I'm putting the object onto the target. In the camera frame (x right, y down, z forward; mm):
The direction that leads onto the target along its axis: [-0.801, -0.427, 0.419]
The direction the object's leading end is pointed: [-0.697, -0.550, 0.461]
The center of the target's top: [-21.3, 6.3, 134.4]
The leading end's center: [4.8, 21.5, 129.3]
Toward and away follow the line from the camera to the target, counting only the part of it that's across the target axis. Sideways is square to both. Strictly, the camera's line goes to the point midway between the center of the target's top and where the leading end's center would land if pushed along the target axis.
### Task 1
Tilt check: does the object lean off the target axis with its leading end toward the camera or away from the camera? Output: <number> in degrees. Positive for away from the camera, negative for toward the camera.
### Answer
+1.8

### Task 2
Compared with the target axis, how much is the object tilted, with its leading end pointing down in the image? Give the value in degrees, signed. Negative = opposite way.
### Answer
-9.4

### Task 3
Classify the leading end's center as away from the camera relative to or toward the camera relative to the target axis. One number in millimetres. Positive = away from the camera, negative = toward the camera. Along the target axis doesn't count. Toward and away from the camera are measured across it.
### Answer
+8
